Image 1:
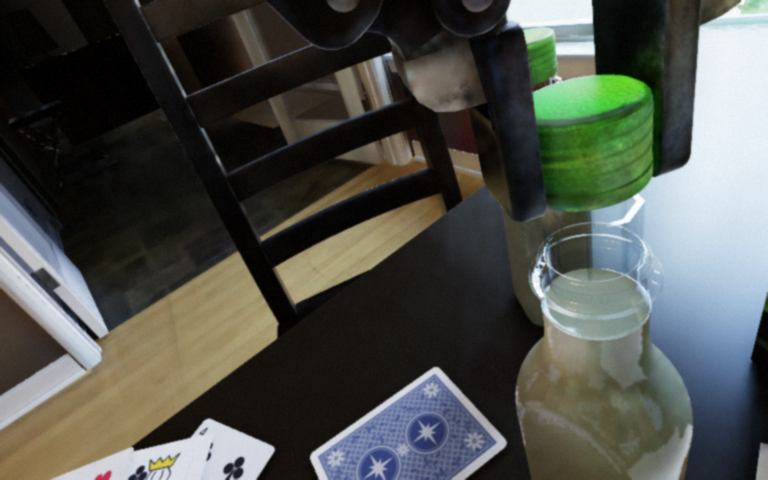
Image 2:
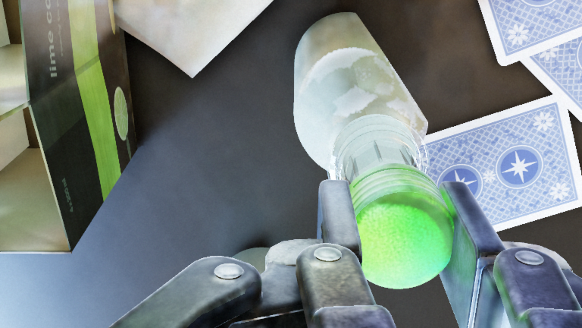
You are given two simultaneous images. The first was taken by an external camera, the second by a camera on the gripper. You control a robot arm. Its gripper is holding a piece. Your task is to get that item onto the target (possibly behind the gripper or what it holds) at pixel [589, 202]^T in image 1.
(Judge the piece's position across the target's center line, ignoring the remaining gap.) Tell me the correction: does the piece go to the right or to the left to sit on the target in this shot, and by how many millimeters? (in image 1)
To the right, 1 millimeter
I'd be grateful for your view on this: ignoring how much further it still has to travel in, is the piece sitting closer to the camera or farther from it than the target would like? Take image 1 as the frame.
farther
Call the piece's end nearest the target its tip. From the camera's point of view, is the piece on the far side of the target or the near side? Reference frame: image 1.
The far side
